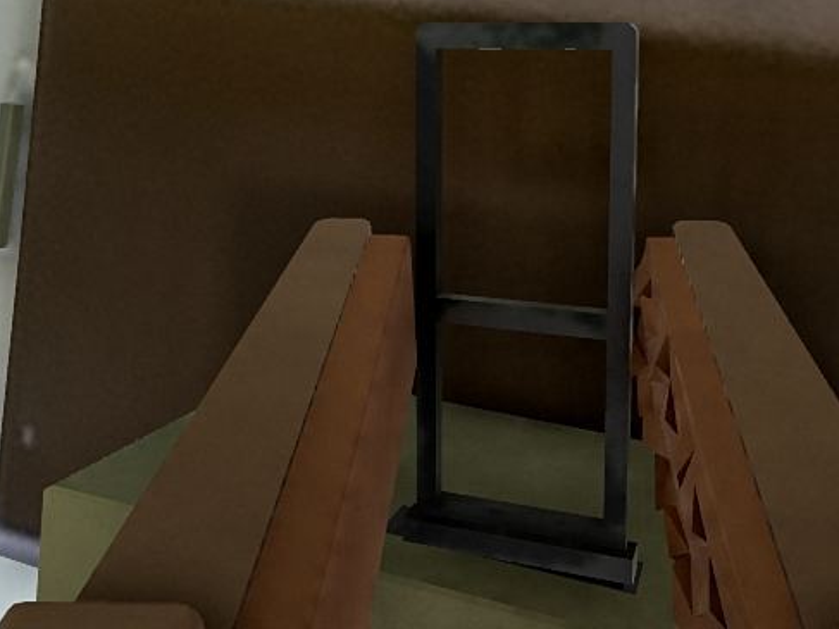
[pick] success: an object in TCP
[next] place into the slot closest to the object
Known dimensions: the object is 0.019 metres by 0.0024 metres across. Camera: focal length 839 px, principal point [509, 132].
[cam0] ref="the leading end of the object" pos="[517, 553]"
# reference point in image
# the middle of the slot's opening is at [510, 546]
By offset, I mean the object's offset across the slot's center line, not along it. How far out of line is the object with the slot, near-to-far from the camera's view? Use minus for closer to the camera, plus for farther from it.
-9.5 mm

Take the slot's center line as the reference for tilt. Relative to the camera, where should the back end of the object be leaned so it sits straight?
Away from the camera

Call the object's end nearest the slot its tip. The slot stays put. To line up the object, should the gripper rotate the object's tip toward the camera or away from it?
Rotate the tip 3° toward the camera.

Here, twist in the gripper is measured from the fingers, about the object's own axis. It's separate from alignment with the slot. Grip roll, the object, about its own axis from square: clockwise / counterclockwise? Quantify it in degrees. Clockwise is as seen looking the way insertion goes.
16° clockwise

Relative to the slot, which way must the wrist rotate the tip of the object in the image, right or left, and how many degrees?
Left, 5 degrees

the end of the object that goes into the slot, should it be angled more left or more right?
left
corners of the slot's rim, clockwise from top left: [412, 508], [630, 560], [622, 590], [391, 532]
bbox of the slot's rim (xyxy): [391, 508, 630, 590]
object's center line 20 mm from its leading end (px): [519, 311]
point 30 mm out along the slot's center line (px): [540, 224]
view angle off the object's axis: 58°
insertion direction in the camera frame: [-0.09, 0.99, 0.04]
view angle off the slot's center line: 61°
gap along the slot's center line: 4.7 mm
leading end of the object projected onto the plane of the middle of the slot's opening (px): [511, 609]
